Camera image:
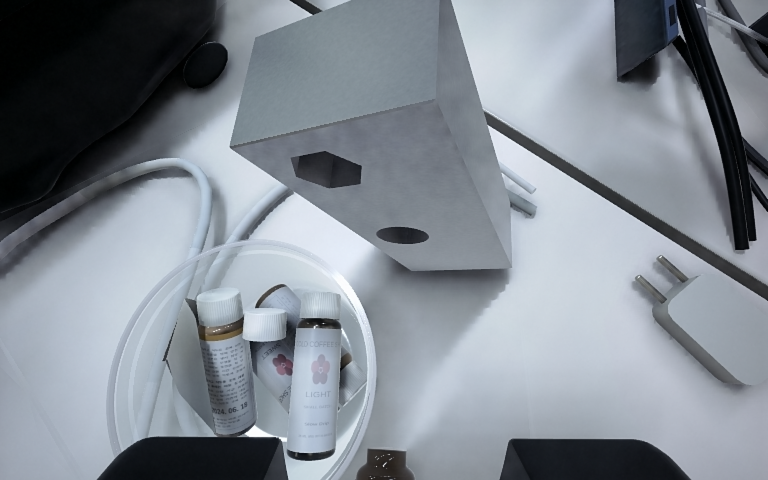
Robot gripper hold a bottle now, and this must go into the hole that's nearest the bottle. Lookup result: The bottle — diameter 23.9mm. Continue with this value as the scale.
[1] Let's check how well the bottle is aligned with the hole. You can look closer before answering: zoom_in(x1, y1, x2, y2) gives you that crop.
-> zoom_in(160, 50, 590, 480)
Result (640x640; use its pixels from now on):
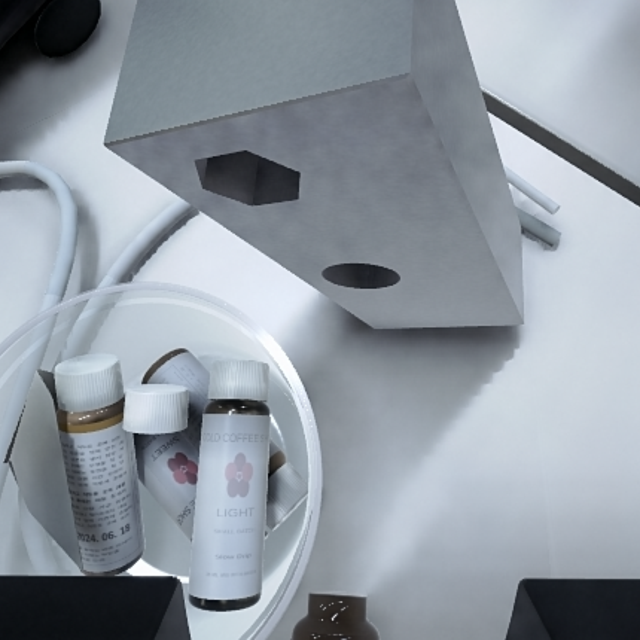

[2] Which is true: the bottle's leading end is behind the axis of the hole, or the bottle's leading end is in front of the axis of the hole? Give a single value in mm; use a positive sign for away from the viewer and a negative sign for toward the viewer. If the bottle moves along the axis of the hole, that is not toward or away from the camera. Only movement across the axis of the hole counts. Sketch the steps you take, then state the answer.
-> Leading end at [337, 594], hole at [360, 276]
Gap along the axis ≈ 89.9 mm
Pushed straight in, it lands at [358, 282]
Its miss has a component of 6.1 px away from the viewer
Scale that way ≈ 0.98 px/mm
Offset = 6.1 / 0.98 = 6.2 mm
Answer: 6.2

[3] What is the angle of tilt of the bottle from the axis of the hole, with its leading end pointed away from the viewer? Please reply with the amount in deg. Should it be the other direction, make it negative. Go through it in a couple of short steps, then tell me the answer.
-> If it were straight, the bottle would be seen about 102° from end-on
It's seen about 97° from end-on
Its tail end leans 102 - 97 = 5° toward the viewer, so its leading end points away from the viewer
Answer: 5
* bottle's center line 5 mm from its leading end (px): [336, 615]
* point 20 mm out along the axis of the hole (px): [356, 339]
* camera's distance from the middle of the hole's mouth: 16.9 cm
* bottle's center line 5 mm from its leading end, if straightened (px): [336, 615]
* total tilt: 6 degrees
